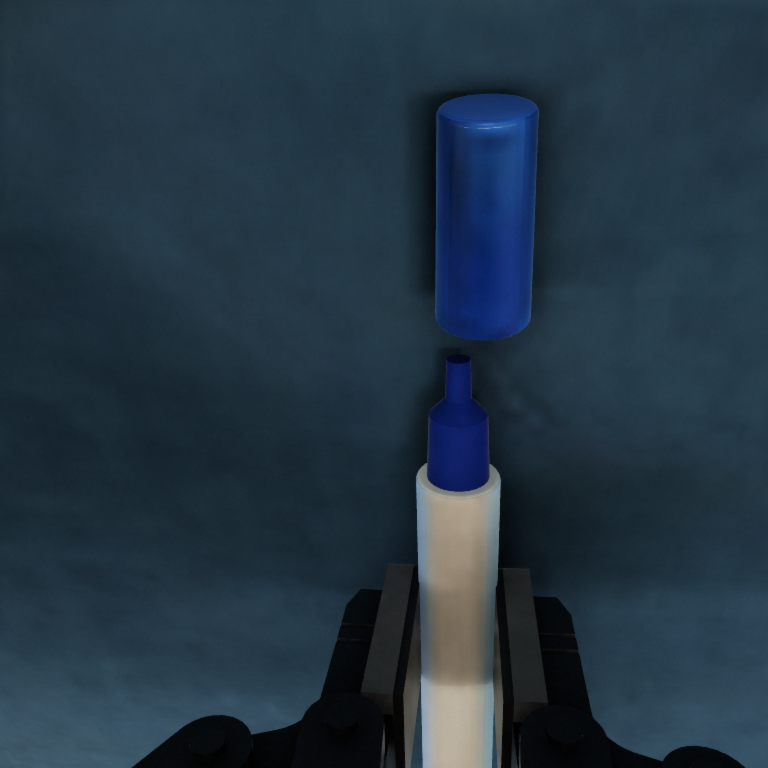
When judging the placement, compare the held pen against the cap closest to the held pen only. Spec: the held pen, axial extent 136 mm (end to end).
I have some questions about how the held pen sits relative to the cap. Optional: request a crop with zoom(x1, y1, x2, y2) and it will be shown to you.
zoom(380, 200, 710, 530)
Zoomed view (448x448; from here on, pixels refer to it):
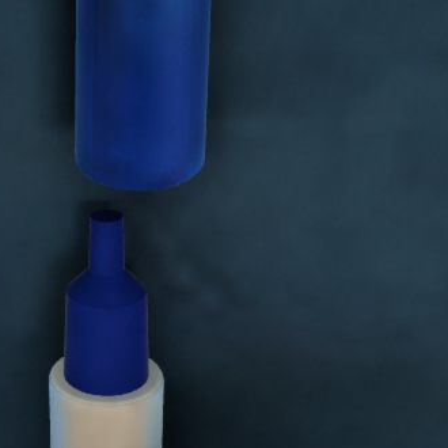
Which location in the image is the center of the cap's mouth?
(139, 156)
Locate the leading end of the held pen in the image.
(106, 215)
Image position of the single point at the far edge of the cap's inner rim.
(139, 127)
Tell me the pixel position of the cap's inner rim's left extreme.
(79, 156)
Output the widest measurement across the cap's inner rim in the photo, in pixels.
120
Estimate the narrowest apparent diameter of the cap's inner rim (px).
61
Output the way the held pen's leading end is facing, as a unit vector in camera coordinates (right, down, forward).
[-0.04, -0.91, -0.41]
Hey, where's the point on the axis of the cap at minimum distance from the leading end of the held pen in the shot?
(137, 237)
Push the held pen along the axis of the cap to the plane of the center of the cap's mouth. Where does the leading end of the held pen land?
(106, 137)
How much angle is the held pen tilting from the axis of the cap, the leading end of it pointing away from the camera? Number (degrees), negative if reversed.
+11
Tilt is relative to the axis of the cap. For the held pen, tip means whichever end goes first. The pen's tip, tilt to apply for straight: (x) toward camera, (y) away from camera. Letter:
x
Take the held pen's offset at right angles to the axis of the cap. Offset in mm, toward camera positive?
-4.4 mm
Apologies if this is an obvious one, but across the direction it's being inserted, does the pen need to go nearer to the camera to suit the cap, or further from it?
nearer
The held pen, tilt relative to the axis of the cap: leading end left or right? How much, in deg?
0°
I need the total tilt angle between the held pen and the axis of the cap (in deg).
11
